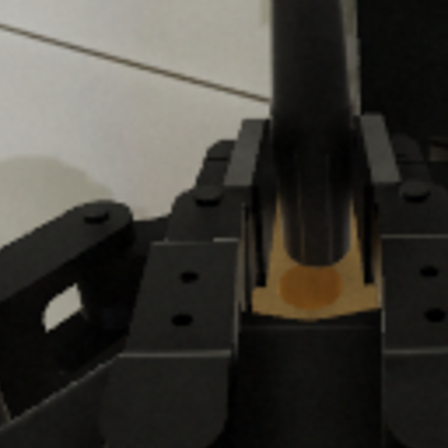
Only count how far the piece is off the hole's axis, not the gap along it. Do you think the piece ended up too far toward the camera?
Yes
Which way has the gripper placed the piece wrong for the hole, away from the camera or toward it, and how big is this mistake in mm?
Toward the camera, 6.3 mm.
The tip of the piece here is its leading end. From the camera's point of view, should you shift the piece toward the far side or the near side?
The far side
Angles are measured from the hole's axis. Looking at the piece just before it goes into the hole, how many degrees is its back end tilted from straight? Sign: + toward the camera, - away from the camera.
+8°
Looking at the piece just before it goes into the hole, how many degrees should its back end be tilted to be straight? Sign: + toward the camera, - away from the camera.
-8°
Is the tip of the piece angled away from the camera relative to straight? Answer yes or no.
yes
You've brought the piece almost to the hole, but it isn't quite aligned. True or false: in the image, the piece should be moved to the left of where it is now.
True
